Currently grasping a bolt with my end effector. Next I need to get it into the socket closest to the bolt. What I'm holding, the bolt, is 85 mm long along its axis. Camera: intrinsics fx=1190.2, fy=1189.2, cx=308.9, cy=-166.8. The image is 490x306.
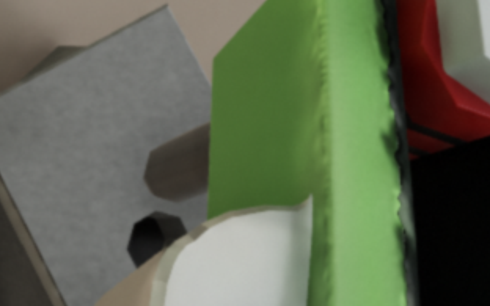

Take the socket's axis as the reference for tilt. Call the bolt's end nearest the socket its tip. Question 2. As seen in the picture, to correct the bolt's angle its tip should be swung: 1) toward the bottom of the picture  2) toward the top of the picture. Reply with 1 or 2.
2

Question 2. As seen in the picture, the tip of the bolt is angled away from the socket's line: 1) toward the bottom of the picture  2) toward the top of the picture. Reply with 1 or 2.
1

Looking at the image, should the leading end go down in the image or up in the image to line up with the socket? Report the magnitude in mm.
down, 9.3 mm

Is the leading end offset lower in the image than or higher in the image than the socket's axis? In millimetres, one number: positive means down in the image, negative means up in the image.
-9.3

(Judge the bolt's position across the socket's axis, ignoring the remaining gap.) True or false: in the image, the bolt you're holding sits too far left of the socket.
True

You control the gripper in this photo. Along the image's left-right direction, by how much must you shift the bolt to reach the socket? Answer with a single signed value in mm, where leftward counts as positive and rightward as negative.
-2.9 mm

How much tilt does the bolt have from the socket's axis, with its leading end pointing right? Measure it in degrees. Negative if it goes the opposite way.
-14
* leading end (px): [159, 177]
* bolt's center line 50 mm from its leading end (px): [334, 104]
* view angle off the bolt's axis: 24°
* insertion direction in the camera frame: [-0.26, 0.30, 0.92]

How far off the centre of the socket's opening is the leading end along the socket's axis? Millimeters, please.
Hard to tell when looking along the axis: probably 9 to 30 mm. A side view would settle it.
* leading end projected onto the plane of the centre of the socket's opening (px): [142, 181]
